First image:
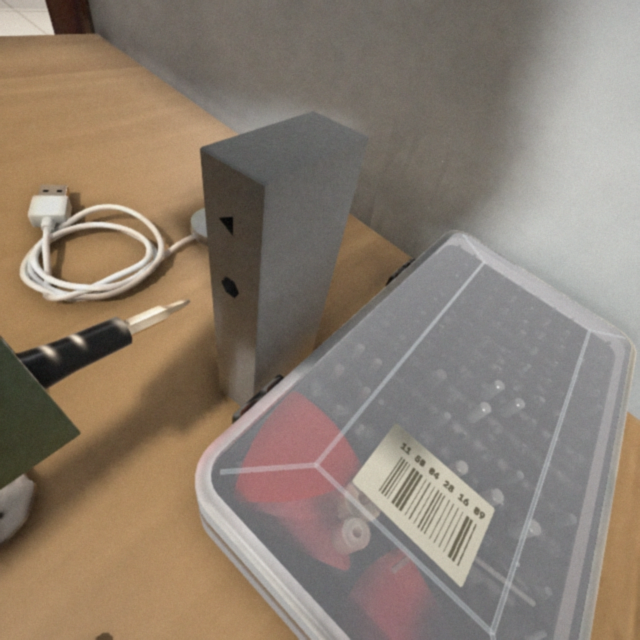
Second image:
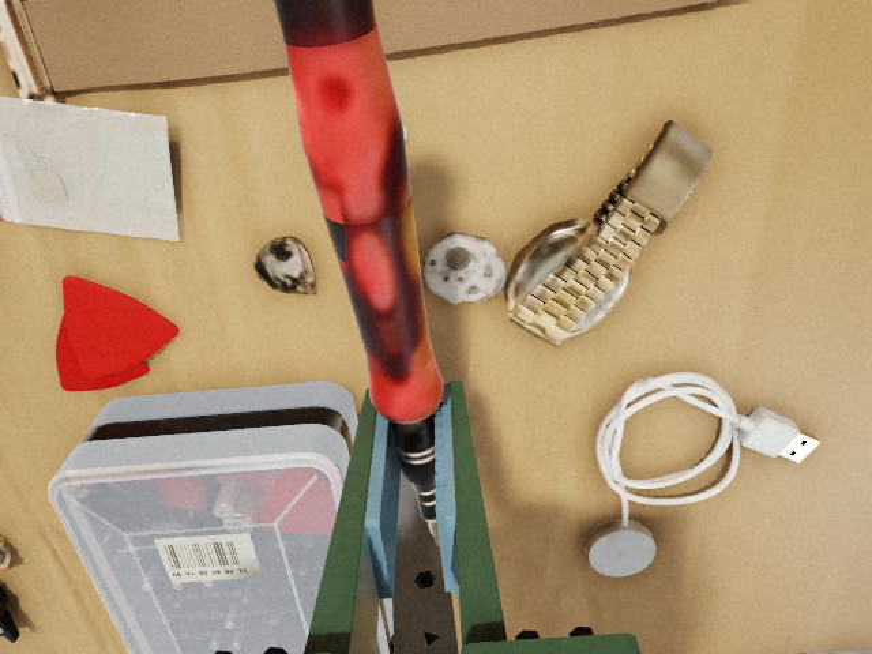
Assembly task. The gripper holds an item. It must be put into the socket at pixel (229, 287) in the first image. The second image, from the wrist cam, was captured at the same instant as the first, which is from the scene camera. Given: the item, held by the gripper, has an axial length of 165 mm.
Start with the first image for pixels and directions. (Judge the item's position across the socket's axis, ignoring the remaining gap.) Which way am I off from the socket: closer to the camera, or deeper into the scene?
Deeper into the scene.

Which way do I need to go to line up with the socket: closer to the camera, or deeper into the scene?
Closer to the camera.

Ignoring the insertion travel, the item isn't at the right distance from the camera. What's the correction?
Bring it closer to the camera.

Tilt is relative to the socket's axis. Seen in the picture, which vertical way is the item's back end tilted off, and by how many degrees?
Up, 7°

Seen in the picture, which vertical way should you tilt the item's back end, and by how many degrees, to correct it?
Down, 7°

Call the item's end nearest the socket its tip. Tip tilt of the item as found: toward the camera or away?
As found, the tip is tilted 9° away from the camera.

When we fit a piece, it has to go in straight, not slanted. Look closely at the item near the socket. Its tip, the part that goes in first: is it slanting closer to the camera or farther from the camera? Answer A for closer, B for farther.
B

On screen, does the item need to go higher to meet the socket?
No

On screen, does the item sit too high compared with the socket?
Yes
